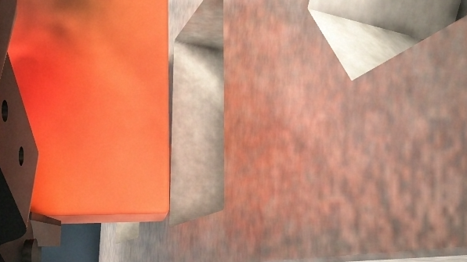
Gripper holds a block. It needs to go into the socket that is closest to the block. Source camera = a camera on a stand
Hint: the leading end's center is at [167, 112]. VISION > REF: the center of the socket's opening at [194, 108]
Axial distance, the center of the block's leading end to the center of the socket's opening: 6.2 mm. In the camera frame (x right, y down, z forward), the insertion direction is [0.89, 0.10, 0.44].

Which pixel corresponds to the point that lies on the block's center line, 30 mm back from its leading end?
[52, 109]
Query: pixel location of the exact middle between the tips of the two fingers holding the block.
[23, 113]
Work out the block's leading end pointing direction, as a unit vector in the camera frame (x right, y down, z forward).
[0.98, 0.01, 0.22]
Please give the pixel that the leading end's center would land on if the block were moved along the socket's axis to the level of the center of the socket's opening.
[188, 115]
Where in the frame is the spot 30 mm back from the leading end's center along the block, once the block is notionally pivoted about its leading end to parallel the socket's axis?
[51, 96]
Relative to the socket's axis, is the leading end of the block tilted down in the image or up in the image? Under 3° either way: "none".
Up
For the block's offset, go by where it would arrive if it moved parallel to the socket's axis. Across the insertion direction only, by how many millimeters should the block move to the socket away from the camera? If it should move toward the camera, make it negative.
-4.1 mm
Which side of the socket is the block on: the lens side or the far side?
the far side
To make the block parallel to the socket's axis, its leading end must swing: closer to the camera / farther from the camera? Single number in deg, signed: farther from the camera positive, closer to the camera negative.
+13
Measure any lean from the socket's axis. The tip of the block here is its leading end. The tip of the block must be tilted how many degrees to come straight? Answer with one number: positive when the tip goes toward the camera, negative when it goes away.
-13°
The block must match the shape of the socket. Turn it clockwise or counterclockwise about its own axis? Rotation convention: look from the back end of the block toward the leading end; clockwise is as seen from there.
Counterclockwise
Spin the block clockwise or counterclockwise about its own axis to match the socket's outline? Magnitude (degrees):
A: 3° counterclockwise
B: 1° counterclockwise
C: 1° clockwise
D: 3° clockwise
A
